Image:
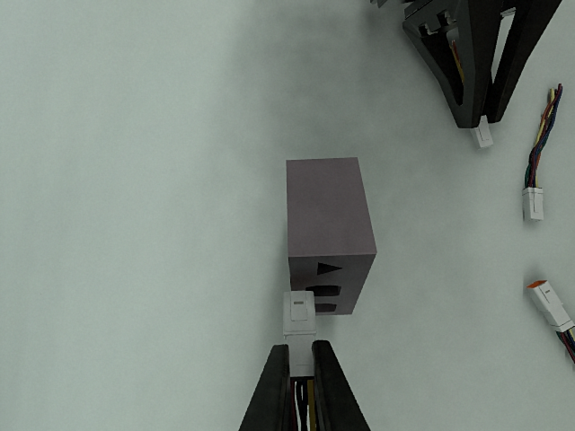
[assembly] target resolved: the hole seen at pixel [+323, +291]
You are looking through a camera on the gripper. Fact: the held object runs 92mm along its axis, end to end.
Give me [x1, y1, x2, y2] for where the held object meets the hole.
[180, 221, 390, 431]
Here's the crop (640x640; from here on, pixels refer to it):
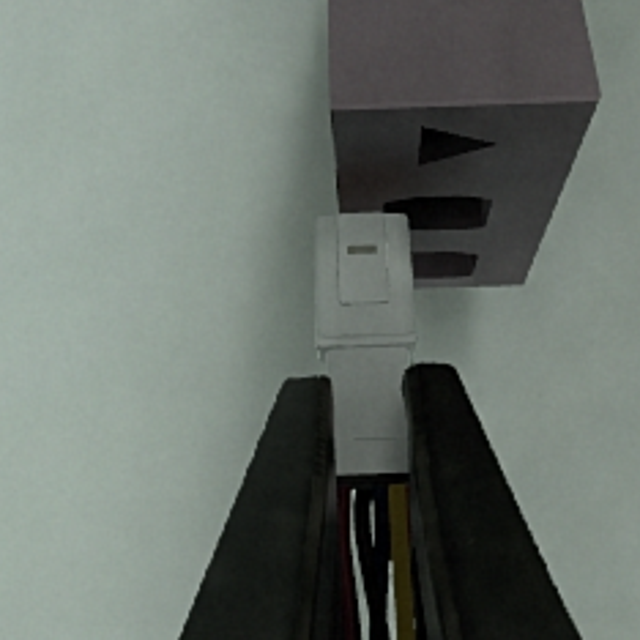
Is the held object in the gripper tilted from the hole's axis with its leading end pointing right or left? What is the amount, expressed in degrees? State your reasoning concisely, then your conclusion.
Leading end at (360, 224)
30 mm back along its center line: (375, 522)
If it were straight, that would be at (372, 522)
The difference has a component of 2.6 px right
At about 10.24 px/mm, that's 2.6 / 10.24 = 0.3 mm
Its rear end leans asin(0.3 / 30) = 1° that way, so its leading end points left
Final answer: 1° left
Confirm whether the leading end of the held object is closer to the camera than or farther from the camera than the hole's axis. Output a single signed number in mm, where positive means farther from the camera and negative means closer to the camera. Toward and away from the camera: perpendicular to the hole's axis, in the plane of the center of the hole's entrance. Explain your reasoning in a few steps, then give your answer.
Leading end at (360, 224), hole at (436, 214)
Gap along the axis ≈ 4.9 mm
Pushed straight in, it lands at (359, 184)
Its miss has a component of 32.9 px closer to the camera
Scale that way ≈ 3.13 px/mm
Offset = 32.9 / 3.13 = 10.5 mm
Final answer: -10.5
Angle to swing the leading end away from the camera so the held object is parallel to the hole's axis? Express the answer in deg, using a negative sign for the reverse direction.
+1
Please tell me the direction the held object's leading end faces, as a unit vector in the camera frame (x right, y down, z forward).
[-0.03, -0.83, 0.56]
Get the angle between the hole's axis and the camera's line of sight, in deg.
69
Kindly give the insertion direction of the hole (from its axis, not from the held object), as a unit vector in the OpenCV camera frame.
[-0.02, -0.82, 0.57]
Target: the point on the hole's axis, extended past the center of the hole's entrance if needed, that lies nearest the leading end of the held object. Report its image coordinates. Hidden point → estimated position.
(439, 251)
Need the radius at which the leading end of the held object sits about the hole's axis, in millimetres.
14.0
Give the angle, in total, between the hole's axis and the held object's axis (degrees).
1
